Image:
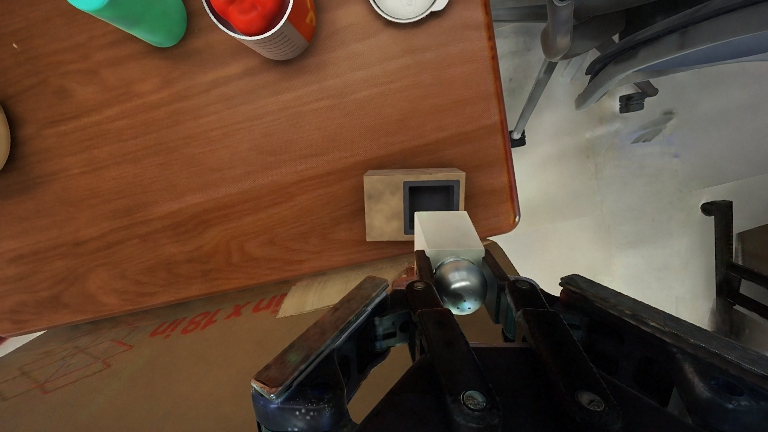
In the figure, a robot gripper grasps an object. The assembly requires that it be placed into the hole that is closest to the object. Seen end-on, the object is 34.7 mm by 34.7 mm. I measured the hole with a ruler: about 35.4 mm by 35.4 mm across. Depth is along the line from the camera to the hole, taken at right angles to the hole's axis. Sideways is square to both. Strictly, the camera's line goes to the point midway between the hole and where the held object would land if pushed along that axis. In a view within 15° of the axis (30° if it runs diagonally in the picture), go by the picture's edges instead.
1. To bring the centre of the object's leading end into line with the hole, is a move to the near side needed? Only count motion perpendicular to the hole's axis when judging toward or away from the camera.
Yes
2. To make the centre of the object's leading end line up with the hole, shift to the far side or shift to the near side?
Near side
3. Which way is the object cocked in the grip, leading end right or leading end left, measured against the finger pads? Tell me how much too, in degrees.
0°
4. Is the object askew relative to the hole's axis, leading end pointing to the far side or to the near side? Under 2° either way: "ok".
Near side
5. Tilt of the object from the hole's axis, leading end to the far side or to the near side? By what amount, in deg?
Near side, 4°
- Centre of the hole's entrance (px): (431, 207)
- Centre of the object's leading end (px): (439, 235)
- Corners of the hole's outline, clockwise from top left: (408, 186), (454, 185), (453, 229), (409, 229)
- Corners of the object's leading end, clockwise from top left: (414, 211), (466, 210), (463, 257), (414, 258)
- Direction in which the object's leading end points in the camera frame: [0.04, -0.30, 0.95]
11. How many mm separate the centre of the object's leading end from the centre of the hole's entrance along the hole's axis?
Can't tell exactly when looking along the axis: probably 23 to 48 mm. A look from the side would help.
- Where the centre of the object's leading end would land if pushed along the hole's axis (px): (434, 221)
